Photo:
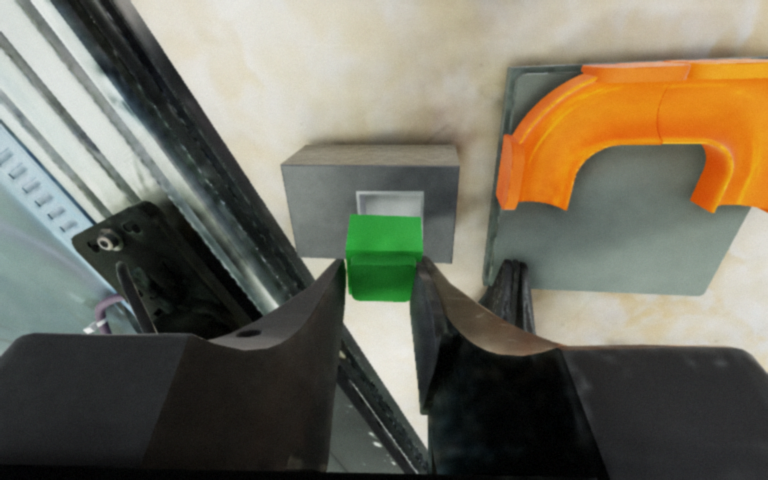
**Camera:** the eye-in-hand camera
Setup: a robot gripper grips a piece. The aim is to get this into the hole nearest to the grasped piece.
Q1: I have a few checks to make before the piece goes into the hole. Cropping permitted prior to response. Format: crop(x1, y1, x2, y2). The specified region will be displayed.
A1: crop(290, 130, 470, 310)
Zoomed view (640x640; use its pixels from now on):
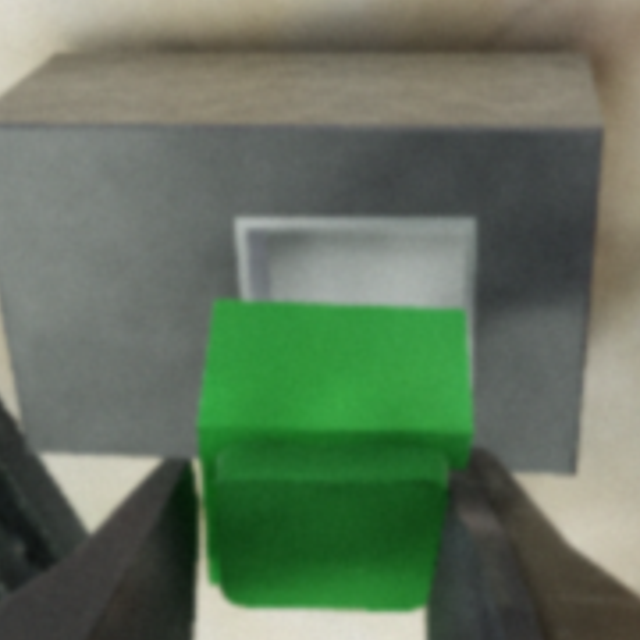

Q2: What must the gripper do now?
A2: Swing the piece's tail end 10° left and 17° towards the camera, pivoting on its leading end. Roll it 6° counterclockwise, as seen from its tail end. Move the piece 0.11 cm right and 0.38 cm away from the camera. Then slide it straight in.

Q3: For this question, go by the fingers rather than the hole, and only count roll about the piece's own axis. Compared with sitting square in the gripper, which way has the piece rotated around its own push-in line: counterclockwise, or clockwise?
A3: It has rotated clockwise, by 3 degrees.

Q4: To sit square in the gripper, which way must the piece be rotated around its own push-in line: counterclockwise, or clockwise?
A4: It must be rotated counterclockwise, by 3 degrees.

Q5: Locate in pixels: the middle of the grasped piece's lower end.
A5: (334, 389)

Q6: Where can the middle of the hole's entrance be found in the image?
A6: (356, 333)

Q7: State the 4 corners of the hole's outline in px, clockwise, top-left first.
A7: (245, 225), (465, 229), (460, 433), (260, 425)

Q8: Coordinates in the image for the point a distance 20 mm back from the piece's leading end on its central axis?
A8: (333, 518)

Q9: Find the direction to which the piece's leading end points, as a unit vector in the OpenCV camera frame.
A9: [0.01, -0.75, 0.66]

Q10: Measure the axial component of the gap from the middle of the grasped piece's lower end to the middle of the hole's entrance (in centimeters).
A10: 2.36 cm

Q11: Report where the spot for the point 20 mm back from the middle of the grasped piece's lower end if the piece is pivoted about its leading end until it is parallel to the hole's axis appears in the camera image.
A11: (312, 477)

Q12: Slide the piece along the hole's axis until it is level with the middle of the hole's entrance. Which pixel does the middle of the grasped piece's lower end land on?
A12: (355, 308)
